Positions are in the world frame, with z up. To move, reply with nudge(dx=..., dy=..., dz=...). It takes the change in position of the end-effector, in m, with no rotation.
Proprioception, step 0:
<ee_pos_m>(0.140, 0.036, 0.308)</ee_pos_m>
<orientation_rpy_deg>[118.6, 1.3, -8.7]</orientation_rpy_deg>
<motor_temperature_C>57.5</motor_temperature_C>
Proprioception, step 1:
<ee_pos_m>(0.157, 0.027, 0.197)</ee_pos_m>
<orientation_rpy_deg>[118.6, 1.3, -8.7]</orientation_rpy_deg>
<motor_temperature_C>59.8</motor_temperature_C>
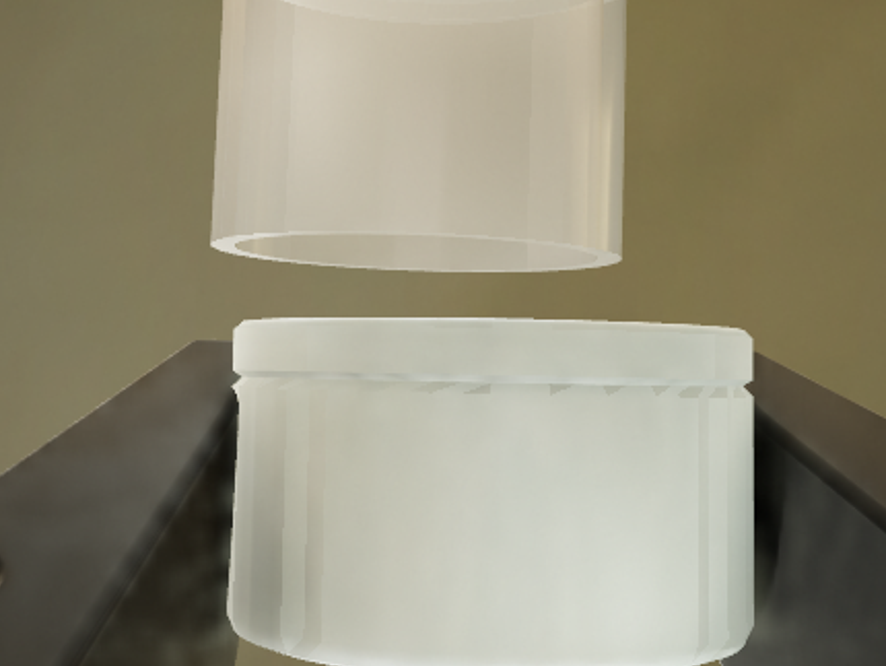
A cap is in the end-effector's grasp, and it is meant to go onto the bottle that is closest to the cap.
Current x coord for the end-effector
0.157
